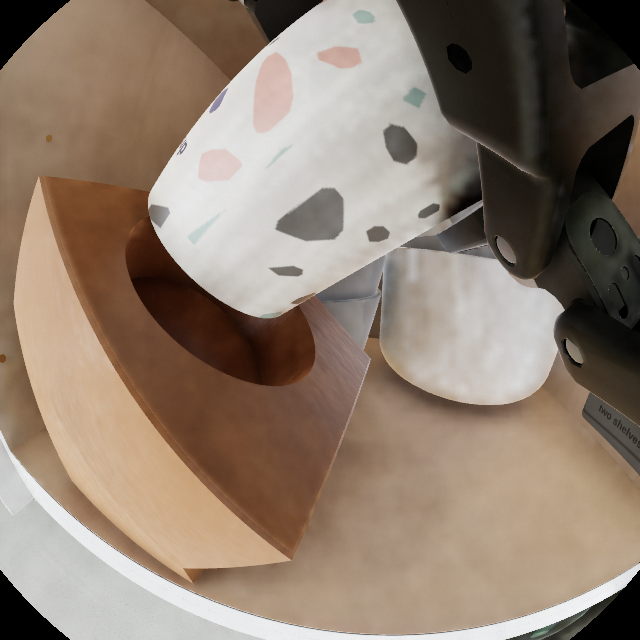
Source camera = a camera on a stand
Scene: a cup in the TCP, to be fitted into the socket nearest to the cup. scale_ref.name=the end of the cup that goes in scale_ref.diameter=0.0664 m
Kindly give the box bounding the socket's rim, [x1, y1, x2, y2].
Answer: [125, 214, 315, 385]

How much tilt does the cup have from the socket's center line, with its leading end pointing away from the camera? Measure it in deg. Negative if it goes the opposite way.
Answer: 2

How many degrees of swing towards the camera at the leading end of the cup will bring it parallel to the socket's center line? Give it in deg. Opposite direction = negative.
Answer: 2

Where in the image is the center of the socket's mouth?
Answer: (232, 286)

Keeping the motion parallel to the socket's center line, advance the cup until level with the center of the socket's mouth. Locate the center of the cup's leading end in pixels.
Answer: (215, 256)

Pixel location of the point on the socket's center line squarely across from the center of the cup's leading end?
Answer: (243, 273)

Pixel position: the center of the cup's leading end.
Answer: (225, 243)

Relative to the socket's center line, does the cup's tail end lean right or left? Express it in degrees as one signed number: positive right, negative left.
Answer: 6

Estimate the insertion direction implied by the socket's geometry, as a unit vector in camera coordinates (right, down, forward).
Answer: [-0.70, 0.63, 0.33]

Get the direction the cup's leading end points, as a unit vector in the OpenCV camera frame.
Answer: [-0.77, 0.55, 0.32]

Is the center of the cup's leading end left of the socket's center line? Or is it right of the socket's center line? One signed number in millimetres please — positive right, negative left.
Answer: -11

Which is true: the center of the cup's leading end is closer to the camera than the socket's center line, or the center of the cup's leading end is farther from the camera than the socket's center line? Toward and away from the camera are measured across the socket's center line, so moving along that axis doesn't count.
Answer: farther

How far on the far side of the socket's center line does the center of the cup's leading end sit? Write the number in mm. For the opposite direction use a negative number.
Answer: 9

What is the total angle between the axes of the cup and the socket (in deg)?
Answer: 6 degrees
